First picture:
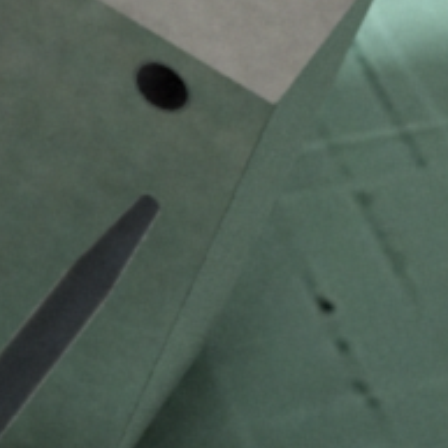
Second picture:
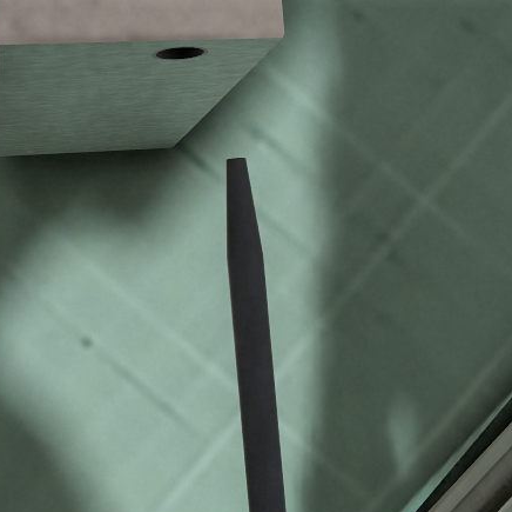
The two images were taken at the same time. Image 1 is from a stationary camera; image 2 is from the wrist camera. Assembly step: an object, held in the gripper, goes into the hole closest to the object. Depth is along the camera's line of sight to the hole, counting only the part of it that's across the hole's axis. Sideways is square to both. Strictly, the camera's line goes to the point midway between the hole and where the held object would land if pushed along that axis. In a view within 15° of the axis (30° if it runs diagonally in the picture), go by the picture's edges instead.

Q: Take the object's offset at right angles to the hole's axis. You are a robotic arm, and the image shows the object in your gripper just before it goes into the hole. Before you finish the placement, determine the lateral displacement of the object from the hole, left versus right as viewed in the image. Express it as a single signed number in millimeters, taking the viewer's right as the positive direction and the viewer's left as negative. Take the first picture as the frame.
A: +6 mm
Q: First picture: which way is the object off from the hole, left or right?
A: right
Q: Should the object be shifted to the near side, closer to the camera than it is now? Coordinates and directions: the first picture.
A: Yes
